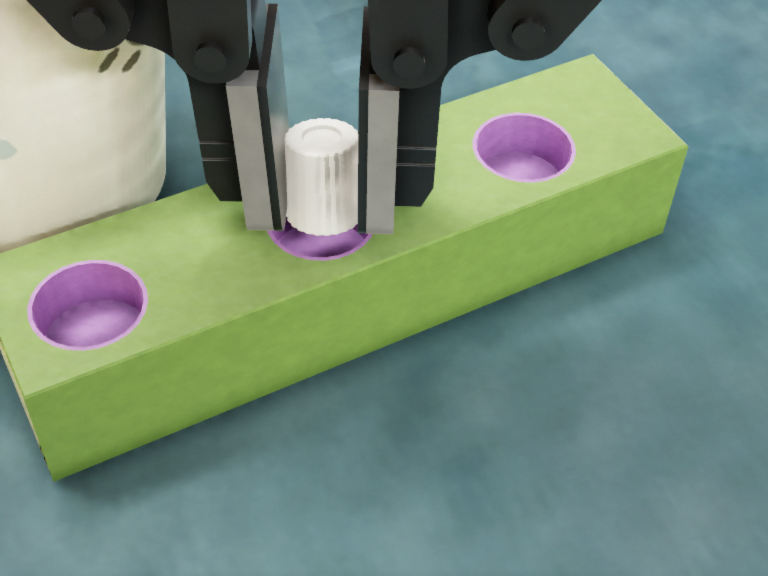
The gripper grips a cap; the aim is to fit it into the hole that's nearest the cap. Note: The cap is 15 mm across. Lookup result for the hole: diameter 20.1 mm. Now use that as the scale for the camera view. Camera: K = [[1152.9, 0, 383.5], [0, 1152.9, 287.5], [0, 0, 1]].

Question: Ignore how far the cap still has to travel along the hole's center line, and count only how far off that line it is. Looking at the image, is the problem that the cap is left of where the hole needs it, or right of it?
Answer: It's right of it.

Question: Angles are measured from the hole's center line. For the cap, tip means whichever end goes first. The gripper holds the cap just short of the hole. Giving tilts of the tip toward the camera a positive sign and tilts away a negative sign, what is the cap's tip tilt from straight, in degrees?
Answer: +11°
